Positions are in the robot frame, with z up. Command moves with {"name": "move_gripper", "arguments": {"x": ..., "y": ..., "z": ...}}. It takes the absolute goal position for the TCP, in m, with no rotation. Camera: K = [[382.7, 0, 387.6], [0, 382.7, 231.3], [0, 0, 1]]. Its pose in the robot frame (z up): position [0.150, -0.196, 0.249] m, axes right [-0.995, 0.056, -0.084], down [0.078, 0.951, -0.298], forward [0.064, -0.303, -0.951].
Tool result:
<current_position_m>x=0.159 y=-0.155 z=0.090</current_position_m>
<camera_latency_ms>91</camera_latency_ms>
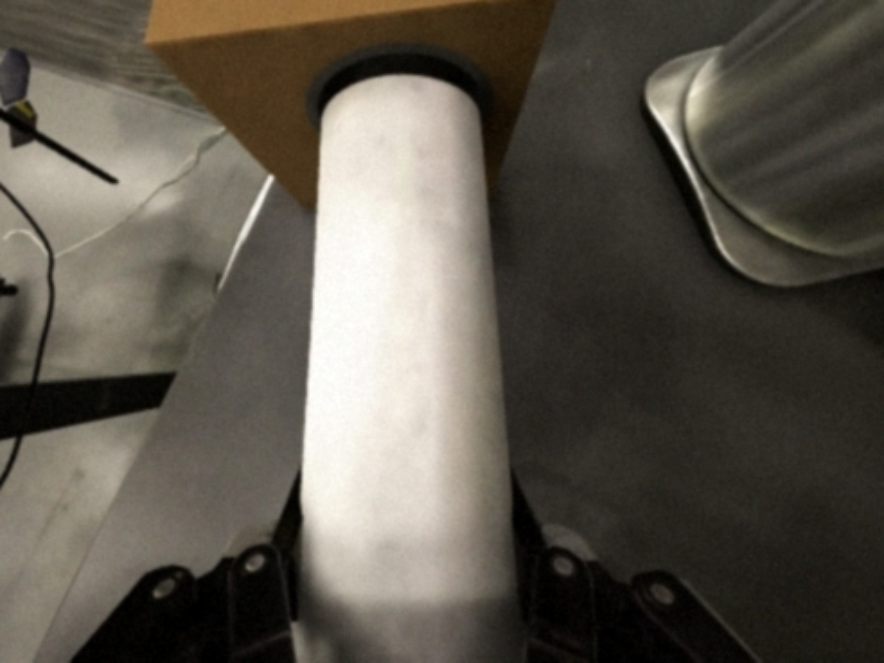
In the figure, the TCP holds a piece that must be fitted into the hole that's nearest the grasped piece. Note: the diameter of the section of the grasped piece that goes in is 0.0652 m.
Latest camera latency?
91 ms
